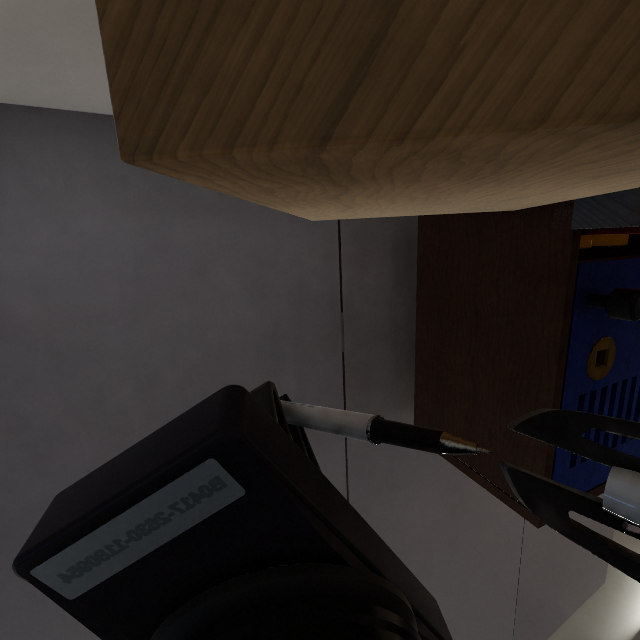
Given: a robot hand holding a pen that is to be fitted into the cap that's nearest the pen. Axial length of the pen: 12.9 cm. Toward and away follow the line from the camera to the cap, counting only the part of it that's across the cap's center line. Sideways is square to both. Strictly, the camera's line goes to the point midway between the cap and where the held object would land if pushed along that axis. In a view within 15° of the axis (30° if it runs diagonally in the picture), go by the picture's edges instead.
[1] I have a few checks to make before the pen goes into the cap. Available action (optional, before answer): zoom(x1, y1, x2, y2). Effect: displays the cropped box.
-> zoom(380, 340, 640, 600)
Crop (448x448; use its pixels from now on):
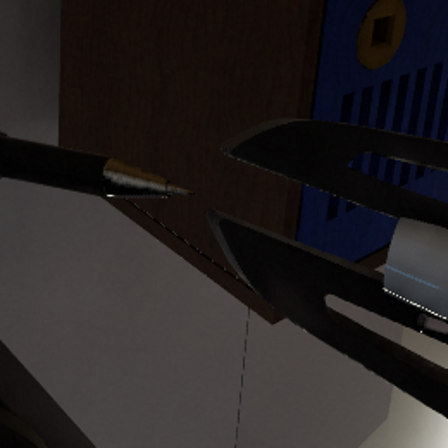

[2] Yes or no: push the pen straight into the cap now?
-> No. Tilt the pen's rear end 12° toward the top of the picture, pivoting on its leading end. Move the pen 2.5 mm toward the top of the picture and 4.1 mm toward the viewer. Then slide it straight in.
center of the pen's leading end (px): (194, 193)
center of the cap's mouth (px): (396, 253)
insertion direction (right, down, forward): [0.63, 0.12, -0.77]
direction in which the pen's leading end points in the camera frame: [0.67, -0.08, -0.74]
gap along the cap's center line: 23.1 mm
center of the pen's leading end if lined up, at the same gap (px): (188, 172)
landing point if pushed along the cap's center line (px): (397, 277)
